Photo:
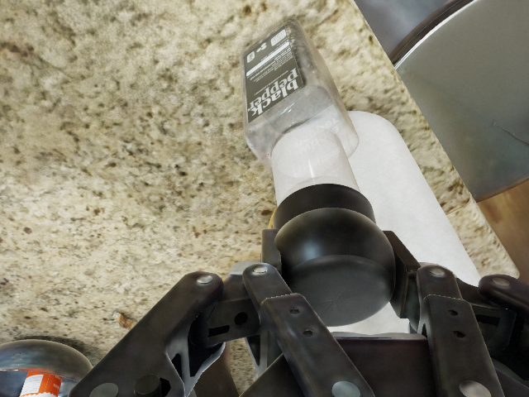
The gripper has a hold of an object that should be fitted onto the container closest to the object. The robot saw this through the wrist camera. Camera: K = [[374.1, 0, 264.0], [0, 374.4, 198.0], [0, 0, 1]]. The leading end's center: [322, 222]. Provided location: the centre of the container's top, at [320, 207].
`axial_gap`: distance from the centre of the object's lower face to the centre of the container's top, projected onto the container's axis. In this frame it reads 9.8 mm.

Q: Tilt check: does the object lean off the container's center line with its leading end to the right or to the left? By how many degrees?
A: 4 degrees right
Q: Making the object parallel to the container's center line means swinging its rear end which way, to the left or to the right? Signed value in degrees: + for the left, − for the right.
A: -4
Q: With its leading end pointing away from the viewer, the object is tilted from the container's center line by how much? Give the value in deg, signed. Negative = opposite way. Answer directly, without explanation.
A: 4
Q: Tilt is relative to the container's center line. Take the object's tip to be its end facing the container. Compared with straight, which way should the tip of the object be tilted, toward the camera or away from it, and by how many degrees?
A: Toward the camera, 4°
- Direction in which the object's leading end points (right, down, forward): [0.01, -0.65, 0.76]
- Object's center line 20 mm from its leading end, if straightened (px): [331, 255]
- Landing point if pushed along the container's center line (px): [319, 207]
